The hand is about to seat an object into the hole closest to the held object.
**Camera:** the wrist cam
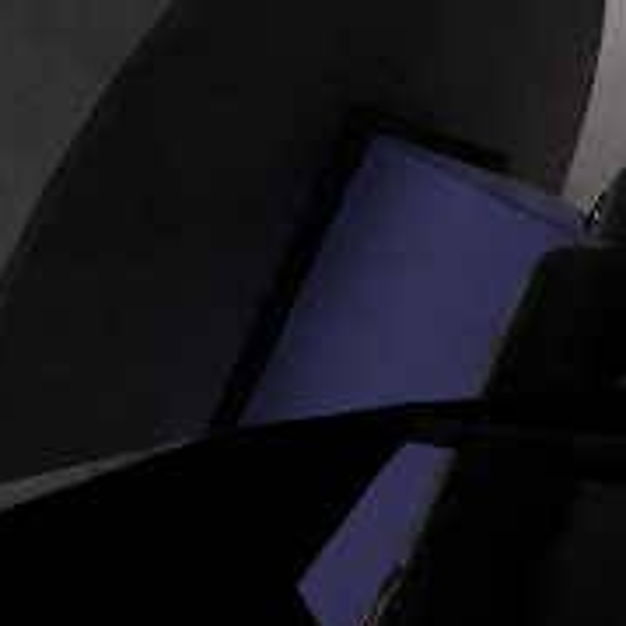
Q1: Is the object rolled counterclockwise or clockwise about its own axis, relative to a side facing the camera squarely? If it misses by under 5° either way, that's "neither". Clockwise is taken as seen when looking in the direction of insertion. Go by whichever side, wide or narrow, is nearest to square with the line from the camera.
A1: counterclockwise
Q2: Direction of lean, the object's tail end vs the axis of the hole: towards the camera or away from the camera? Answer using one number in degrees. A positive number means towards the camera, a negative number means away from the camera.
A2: 1
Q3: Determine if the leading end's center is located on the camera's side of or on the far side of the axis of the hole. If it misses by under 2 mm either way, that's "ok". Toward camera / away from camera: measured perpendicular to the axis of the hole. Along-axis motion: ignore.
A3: far side
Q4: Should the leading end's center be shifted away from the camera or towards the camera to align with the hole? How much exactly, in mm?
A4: 4 mm towards
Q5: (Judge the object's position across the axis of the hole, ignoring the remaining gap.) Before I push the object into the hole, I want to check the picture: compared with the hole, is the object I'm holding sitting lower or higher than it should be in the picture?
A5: lower
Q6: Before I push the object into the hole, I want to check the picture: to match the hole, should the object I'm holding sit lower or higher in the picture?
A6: higher
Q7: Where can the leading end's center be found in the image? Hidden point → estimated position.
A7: (379, 332)
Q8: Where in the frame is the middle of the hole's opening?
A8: (363, 313)
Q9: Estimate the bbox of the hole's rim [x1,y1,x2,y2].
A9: [165, 99, 512, 521]
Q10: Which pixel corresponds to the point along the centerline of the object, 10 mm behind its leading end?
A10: (431, 364)
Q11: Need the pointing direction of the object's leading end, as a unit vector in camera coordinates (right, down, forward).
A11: [-0.76, -0.44, 0.48]
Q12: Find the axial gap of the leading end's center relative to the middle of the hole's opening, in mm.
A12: 2
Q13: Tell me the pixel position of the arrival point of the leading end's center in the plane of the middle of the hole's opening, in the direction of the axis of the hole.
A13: (367, 325)
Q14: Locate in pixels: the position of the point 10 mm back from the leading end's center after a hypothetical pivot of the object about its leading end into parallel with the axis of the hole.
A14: (432, 364)
